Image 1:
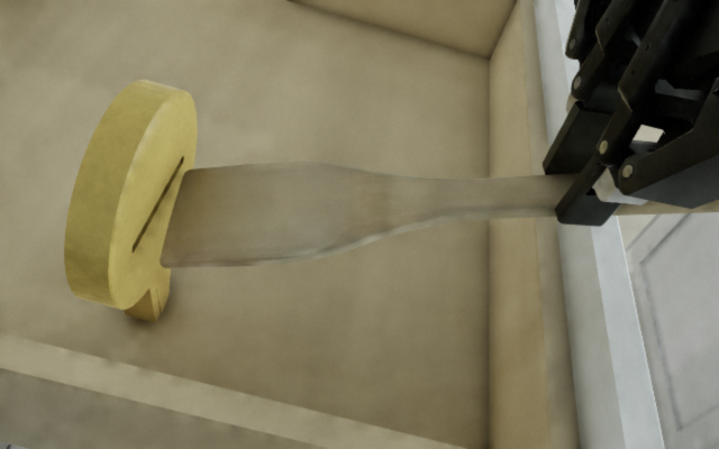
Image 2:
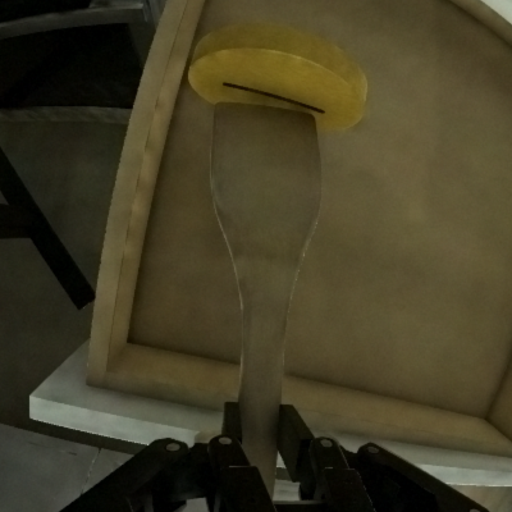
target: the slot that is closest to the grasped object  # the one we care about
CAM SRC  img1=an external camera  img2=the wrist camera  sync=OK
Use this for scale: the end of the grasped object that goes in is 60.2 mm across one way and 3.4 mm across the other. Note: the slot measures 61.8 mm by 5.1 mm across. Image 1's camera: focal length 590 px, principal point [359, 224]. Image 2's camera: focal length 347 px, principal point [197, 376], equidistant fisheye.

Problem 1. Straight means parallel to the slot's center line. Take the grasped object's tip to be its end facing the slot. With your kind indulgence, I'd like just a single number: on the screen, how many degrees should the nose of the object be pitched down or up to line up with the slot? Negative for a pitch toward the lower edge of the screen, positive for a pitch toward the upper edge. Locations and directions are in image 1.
+18°
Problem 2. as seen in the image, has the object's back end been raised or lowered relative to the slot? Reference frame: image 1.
it's been raised.
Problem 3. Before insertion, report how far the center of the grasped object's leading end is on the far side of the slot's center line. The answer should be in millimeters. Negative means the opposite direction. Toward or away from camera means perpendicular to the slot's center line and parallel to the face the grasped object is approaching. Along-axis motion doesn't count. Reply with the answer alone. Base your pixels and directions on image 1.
0.9
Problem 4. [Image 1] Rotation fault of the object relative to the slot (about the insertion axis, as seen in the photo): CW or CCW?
CCW
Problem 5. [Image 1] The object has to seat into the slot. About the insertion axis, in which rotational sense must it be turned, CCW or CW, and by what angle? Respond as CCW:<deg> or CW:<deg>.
CW:2
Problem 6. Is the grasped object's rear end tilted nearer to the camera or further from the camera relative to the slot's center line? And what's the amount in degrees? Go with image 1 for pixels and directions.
8° nearer
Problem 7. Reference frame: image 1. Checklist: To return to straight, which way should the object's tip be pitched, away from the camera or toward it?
The tip should be pitched 8° toward the camera.
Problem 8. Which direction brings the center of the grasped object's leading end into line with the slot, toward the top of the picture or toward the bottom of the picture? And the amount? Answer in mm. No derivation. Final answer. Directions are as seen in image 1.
5.4 mm up
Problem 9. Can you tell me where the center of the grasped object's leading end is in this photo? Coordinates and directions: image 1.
[171, 216]
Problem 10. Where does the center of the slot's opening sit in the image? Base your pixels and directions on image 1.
[159, 200]
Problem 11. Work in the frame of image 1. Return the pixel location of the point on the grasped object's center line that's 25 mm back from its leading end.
[224, 213]
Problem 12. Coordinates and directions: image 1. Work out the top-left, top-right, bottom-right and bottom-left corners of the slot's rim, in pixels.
[183, 154], [183, 161], [132, 254], [131, 247]
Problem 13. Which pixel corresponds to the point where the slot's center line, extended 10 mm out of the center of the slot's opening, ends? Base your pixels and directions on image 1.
[181, 206]
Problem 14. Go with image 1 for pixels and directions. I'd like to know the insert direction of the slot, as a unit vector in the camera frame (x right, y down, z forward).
[-0.96, -0.27, -0.06]
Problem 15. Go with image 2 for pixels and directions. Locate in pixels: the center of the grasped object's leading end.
[265, 106]
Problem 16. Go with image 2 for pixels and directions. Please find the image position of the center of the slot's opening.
[275, 96]
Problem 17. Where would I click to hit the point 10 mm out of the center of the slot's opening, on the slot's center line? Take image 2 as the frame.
[271, 110]
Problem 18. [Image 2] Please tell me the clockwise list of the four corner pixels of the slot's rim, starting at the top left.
[223, 81], [326, 111], [323, 114], [222, 85]
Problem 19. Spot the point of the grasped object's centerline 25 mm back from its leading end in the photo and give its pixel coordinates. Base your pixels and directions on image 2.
[266, 137]
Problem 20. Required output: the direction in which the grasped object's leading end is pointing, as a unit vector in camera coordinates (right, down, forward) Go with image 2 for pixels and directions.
[0.05, -1.00, -0.08]
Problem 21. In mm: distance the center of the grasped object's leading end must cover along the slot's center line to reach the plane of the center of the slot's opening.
6.6 mm
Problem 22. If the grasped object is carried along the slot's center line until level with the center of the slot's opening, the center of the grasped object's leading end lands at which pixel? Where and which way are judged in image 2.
[267, 97]
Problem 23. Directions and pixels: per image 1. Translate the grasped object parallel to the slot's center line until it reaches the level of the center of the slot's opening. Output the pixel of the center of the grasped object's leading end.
[157, 212]
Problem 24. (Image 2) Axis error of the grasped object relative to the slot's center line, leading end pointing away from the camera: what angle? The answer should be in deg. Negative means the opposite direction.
17
